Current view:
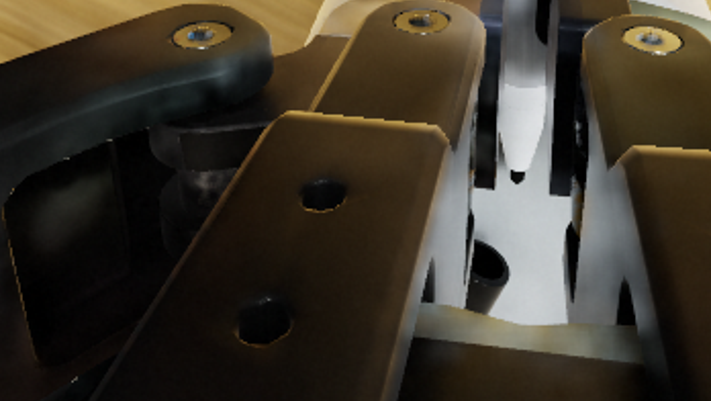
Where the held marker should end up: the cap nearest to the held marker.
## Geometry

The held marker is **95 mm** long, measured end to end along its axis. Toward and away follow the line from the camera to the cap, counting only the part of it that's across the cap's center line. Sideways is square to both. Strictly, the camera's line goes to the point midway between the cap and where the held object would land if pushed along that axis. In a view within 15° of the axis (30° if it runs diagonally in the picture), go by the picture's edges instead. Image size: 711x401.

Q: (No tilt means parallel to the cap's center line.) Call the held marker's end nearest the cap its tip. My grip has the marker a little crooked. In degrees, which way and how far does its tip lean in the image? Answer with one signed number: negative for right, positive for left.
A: -19.8°
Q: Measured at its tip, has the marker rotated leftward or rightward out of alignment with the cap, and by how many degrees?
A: Rightward, 19.8°
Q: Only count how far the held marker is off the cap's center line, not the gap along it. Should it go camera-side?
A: Yes.
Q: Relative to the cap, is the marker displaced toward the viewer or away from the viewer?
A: Away from the viewer
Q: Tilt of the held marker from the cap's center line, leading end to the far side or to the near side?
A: Far side
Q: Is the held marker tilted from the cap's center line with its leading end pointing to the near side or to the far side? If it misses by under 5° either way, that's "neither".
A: Far side
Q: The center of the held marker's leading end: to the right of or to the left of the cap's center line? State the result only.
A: Left
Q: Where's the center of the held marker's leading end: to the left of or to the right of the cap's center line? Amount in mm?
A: Left, 1 mm
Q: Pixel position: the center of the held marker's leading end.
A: (516, 185)
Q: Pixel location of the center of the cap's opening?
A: (483, 261)
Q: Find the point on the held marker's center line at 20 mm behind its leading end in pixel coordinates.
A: (523, 77)
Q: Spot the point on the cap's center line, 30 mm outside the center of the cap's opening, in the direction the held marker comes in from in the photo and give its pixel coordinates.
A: (566, 113)
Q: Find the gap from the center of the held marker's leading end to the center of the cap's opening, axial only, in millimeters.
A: 13 mm
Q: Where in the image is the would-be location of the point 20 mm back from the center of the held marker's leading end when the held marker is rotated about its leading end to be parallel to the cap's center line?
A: (573, 84)
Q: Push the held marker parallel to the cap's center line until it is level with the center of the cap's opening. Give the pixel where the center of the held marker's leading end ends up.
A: (482, 245)
